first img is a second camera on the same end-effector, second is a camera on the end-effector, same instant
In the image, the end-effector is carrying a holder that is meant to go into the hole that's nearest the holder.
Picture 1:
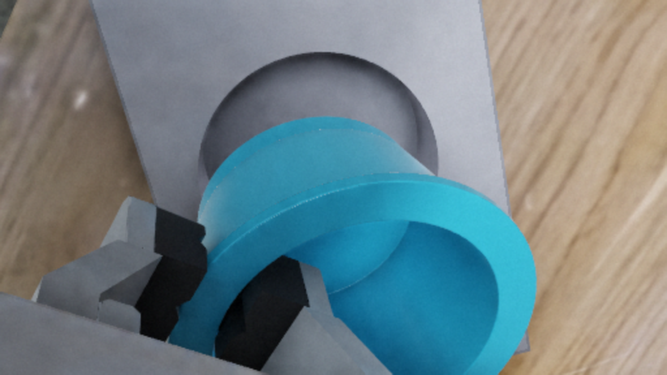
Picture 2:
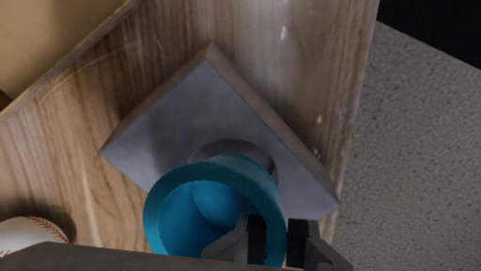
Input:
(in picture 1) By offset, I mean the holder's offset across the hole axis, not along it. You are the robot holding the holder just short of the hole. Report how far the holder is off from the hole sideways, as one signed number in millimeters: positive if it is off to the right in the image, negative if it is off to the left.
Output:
-5.3 mm
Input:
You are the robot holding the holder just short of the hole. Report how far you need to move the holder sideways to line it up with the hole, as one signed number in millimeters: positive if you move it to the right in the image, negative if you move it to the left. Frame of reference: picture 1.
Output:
+5.3 mm
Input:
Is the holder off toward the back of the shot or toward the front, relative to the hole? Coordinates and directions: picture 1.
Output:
Toward the back
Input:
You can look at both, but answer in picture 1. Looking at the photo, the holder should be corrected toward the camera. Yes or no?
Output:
Yes
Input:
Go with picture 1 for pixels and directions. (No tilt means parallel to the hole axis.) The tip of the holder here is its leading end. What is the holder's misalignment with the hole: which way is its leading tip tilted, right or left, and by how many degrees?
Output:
Left, 4.3 degrees
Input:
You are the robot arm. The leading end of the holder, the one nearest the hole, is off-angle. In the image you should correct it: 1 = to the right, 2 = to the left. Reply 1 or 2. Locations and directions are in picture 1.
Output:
1
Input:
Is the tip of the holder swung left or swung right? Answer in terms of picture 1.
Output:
It's swung left.
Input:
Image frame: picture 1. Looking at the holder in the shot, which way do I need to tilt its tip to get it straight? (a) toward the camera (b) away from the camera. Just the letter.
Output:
b
